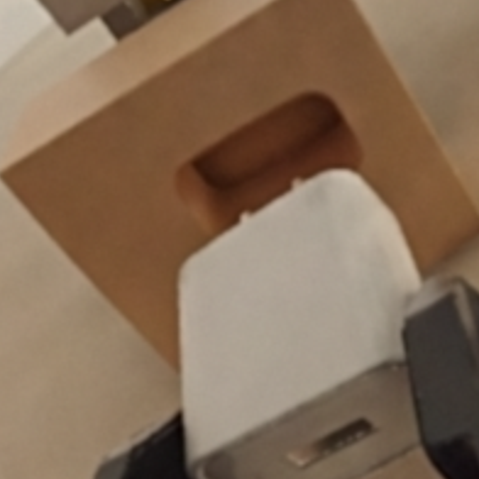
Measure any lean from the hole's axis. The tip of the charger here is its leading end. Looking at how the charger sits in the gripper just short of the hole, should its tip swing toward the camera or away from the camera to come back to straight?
Its tip should swing 6° away from the camera.
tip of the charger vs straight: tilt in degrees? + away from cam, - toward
-6°
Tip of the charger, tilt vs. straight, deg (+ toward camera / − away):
6°
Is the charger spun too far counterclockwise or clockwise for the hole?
Counterclockwise
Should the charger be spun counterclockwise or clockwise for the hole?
Clockwise
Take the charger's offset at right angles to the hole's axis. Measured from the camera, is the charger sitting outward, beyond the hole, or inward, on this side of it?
Inward
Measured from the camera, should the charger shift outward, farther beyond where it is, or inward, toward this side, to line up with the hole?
Outward
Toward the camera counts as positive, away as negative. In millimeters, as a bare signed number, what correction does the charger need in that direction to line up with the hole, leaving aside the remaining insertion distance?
-5.1
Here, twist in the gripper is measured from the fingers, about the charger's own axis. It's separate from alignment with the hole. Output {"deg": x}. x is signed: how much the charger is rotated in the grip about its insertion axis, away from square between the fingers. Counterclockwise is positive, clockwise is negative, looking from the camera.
{"deg": 4}
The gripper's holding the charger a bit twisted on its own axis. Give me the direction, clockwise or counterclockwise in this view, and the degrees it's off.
Counterclockwise, 4°
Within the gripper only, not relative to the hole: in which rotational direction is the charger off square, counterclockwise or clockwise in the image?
Counterclockwise
